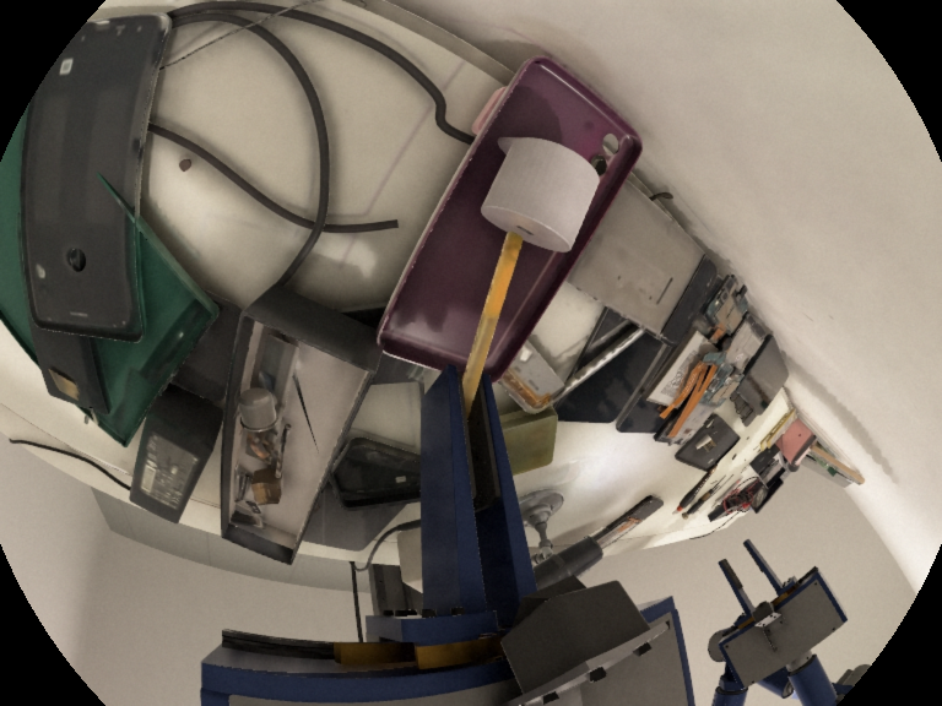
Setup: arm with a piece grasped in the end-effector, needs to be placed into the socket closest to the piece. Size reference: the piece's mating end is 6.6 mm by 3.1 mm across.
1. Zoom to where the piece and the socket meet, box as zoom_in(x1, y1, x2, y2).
zoom_in(460, 180, 590, 310)
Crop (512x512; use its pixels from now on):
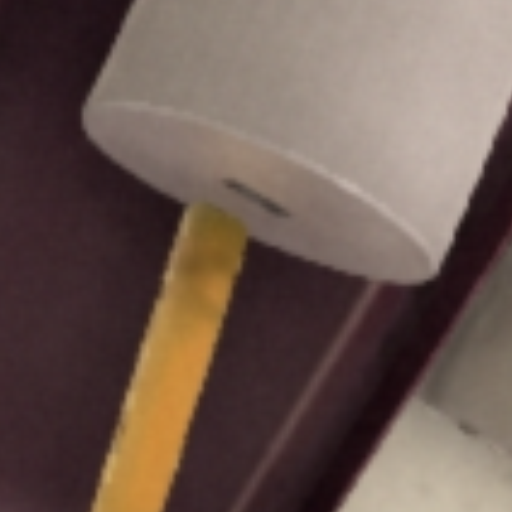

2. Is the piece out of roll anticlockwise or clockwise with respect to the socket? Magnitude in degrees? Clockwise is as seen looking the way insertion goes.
Can't tell exactly from this view: probably between 15° clockwise and 20° anticlockwise. I'd look again from closer, or from another side.

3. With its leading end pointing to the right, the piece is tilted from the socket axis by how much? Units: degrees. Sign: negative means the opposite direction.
-7

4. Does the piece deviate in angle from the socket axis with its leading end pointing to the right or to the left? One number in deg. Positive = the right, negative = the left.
-7

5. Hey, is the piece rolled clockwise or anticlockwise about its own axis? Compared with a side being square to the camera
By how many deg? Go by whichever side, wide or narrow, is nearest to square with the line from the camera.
Unclear from this view: probably between 31° clockwise and 3° anticlockwise. A closer look or another angle would help.

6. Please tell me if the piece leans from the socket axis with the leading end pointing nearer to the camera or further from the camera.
further

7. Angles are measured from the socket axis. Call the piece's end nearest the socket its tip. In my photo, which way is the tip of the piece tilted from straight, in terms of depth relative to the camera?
Away from the camera

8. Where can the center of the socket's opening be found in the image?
(257, 198)

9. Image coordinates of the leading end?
(219, 211)

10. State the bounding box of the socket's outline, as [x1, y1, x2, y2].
[218, 180, 295, 216]

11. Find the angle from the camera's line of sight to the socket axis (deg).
77°

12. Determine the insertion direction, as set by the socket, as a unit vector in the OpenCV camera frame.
[0.41, -0.90, -0.15]

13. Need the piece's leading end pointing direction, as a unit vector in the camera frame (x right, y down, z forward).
[0.30, -0.95, -0.03]

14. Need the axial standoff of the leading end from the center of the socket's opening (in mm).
1.5 mm

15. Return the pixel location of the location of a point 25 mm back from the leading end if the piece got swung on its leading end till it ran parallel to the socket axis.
(118, 435)

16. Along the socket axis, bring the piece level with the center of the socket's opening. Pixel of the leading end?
(225, 198)
